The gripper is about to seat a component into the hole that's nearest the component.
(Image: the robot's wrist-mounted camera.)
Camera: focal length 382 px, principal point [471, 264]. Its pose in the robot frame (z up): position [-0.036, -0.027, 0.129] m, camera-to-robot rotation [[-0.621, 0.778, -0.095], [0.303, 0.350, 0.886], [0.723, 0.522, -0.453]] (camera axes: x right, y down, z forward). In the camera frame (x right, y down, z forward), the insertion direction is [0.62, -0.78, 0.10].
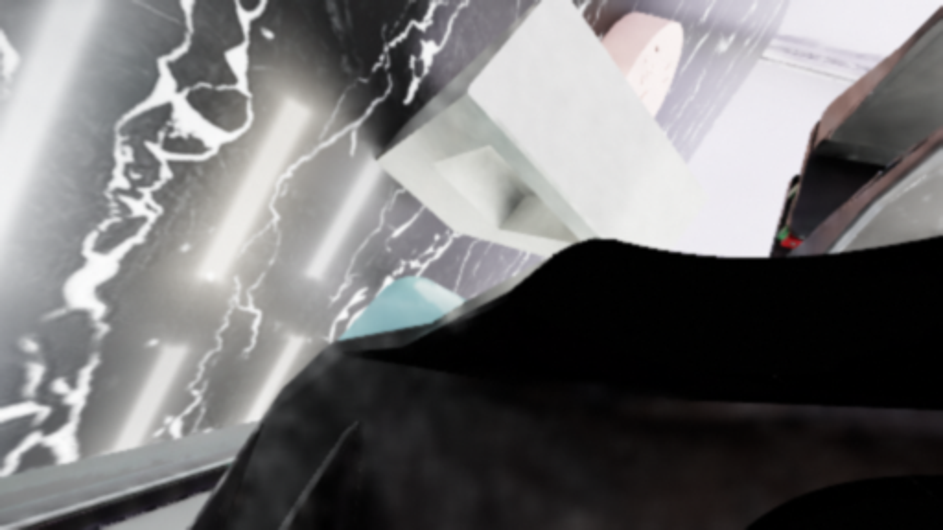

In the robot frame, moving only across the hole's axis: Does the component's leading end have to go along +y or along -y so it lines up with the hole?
+y

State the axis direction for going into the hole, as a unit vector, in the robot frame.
[-1.00, 0.00, 0.00]

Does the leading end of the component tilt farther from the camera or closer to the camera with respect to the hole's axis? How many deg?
farther, 5 degrees

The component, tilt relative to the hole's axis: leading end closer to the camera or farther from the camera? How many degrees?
farther, 5 degrees

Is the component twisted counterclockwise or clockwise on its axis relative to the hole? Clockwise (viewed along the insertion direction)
clockwise

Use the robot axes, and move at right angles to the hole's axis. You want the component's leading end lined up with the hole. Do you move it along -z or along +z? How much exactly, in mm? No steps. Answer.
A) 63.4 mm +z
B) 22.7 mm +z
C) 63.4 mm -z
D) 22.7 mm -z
D

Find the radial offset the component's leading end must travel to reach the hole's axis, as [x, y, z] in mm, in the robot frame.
[0.0, 11.3, -22.7]

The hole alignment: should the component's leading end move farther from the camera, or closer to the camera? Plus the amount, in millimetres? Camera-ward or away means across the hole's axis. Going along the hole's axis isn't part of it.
farther, 20.0 mm

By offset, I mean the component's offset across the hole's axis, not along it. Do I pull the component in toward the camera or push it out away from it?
Push it out away from the camera, 20.0 mm.

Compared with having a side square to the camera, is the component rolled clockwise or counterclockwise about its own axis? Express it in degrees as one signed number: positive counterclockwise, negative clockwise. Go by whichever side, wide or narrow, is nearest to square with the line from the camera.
-32

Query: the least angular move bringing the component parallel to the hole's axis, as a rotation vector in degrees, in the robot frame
[0, 1, 5]

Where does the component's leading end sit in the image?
[493, 322]

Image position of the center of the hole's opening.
[495, 198]

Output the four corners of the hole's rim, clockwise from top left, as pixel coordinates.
[430, 164], [489, 145], [585, 245], [498, 229]

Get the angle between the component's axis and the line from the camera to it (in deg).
84 degrees

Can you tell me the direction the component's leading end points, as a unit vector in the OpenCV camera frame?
[0.63, -0.75, 0.18]

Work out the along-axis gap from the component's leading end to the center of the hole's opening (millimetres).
23.8 mm

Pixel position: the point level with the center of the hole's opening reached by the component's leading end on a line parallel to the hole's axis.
[571, 221]
